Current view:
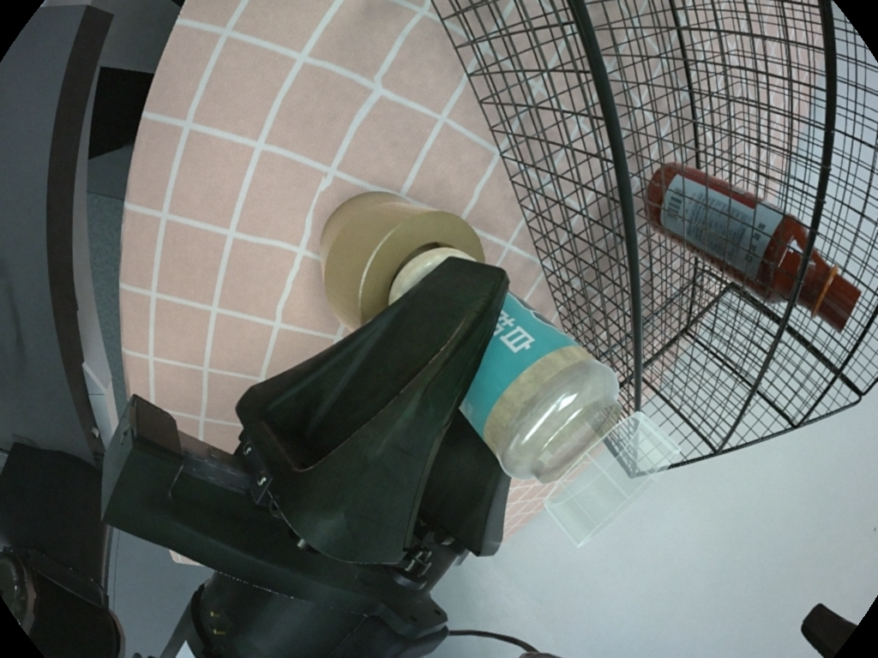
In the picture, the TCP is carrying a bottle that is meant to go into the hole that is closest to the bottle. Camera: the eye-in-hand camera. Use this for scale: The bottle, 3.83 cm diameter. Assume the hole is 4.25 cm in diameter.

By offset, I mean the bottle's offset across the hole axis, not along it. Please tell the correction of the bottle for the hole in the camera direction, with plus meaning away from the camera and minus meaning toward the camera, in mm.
+9 mm

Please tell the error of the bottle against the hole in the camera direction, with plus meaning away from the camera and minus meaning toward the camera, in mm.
-9 mm

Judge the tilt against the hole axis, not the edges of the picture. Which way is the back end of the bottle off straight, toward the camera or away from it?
Toward the camera, by 5°.

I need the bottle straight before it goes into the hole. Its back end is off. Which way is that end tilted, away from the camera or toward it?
Toward the camera.

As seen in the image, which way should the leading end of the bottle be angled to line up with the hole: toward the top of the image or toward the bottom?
bottom
